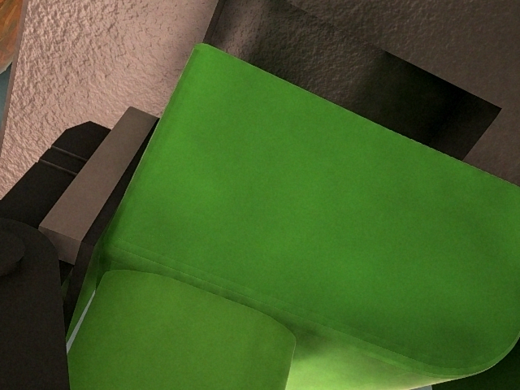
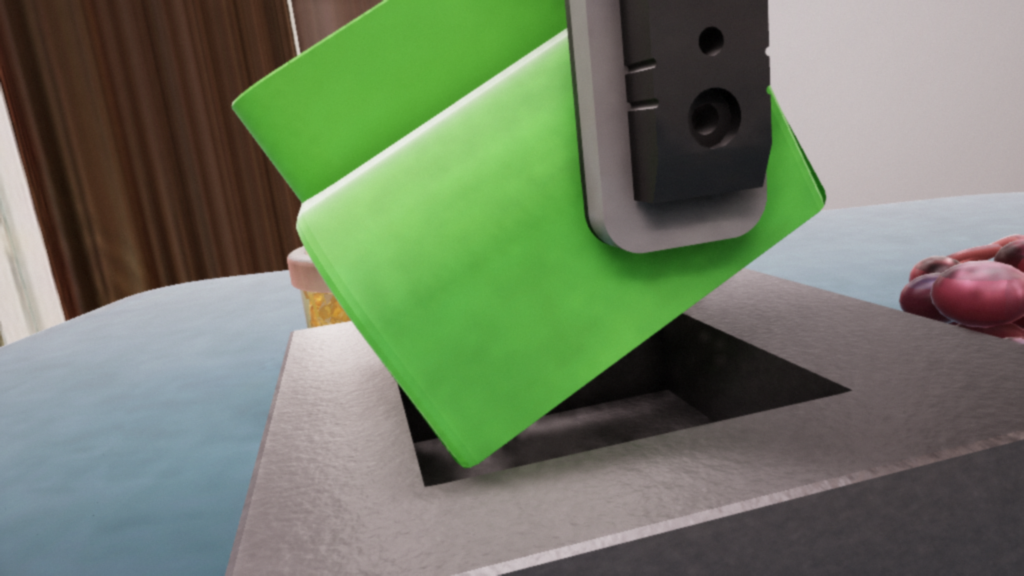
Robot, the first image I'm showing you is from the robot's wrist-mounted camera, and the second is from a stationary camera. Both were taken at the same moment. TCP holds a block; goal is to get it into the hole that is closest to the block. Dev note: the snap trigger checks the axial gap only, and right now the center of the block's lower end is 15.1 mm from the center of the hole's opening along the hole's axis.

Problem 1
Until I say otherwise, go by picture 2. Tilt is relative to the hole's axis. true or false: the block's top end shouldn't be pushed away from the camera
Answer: false
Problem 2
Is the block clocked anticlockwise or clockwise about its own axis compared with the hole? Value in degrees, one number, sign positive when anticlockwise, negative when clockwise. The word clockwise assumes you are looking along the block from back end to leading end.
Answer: 1
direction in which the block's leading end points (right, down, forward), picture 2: [0.52, 0.79, 0.31]
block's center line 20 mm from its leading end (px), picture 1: (281, 281)
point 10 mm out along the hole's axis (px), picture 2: (572, 316)
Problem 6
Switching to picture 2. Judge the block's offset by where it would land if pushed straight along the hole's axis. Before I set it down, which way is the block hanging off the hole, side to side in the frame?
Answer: Right
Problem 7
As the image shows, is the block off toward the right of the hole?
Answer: Yes
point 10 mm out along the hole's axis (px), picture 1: (299, 185)
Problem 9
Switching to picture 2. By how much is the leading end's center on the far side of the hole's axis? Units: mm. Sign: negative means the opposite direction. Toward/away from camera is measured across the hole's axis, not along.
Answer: -0.6
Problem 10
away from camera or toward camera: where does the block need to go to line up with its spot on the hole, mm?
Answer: away from camera, 0.6 mm
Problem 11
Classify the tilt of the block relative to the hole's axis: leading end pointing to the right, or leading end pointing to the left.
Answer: right
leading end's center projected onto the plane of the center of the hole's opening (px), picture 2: (582, 369)
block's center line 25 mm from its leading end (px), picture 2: (500, 170)
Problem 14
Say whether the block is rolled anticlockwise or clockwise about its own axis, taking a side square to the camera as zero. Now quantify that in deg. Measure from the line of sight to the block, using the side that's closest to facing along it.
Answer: 11 deg anticlockwise
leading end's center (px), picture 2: (574, 289)
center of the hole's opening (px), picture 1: (301, 163)
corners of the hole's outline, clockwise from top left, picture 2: (389, 353), (661, 303), (853, 390), (424, 487)
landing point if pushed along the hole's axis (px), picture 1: (306, 163)
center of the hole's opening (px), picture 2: (578, 368)
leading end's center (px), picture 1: (303, 197)
